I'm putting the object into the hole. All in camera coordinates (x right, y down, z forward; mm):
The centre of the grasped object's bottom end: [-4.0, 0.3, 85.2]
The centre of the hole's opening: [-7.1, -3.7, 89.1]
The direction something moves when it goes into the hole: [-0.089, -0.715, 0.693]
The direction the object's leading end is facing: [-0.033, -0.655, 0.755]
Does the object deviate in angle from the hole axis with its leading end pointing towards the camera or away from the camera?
Away
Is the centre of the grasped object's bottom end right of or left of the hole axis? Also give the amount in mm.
2.7 mm right
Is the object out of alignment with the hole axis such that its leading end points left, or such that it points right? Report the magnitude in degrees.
3 degrees right
